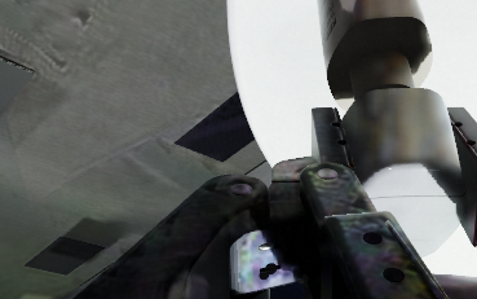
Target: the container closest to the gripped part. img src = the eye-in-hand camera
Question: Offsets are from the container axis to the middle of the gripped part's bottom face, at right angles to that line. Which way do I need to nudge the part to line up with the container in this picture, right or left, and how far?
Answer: Right, 1.6 mm
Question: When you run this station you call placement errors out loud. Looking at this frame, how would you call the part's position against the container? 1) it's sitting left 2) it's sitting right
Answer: 1
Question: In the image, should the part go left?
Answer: No
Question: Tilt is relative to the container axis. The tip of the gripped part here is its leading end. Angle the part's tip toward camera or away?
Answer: toward
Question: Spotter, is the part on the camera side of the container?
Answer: Yes
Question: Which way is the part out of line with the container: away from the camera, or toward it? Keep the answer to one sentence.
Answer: It is out of line toward the camera.
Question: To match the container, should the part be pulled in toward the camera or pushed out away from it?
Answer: Pushed out
